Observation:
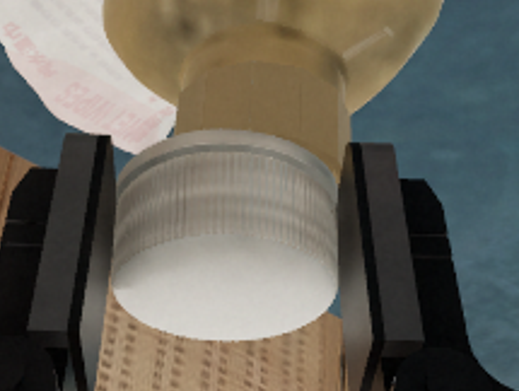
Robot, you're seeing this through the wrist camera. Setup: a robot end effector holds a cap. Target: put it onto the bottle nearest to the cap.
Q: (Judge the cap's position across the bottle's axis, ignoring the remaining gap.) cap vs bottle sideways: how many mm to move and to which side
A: 5.3 mm, right
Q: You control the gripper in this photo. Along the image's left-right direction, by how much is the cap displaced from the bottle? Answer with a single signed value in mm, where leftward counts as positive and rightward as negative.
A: +5.3 mm
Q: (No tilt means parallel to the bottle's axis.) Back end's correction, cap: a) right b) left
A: b
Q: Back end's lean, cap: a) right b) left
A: a
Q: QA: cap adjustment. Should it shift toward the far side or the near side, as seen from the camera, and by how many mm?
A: Far side, 2.2 mm
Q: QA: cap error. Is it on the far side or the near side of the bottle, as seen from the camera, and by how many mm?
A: Near side, 2.2 mm
